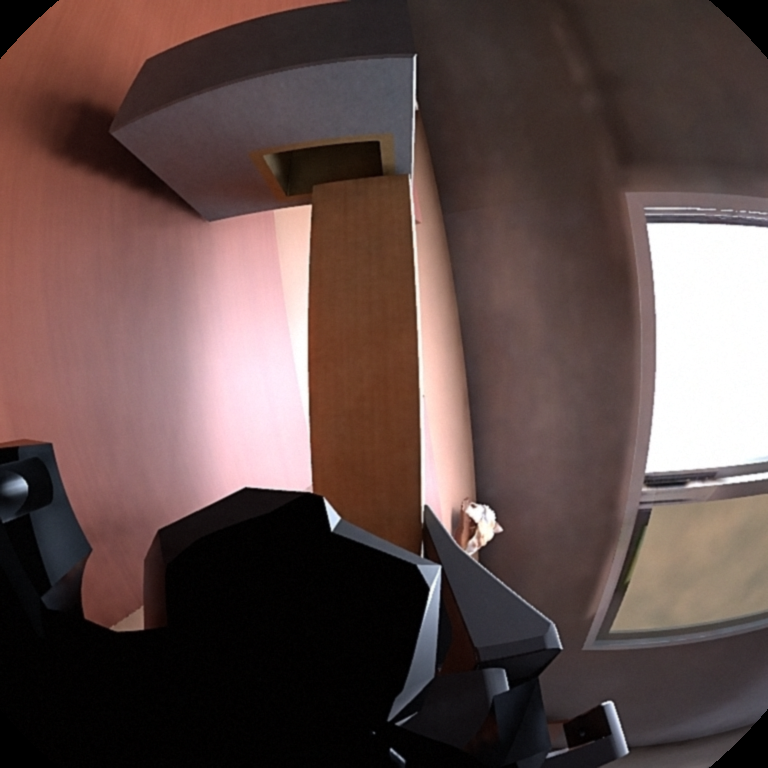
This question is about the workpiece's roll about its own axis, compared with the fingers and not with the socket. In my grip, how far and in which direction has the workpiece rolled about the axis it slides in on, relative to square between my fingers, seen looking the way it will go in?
8° counterclockwise

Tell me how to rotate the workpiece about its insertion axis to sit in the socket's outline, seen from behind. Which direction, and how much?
Clockwise, 5 degrees

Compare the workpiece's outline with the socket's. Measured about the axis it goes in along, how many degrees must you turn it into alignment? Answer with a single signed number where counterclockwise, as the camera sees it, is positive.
-5 degrees

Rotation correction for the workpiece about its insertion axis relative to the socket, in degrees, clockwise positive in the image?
+5

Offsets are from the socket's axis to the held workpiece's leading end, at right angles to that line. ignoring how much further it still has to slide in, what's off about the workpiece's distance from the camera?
it's too far

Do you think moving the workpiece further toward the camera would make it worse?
No

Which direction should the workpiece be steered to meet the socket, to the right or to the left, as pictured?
It should be steered to the left.

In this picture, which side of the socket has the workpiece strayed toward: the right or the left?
It has strayed toward the right.

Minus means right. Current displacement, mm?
-15.7 mm
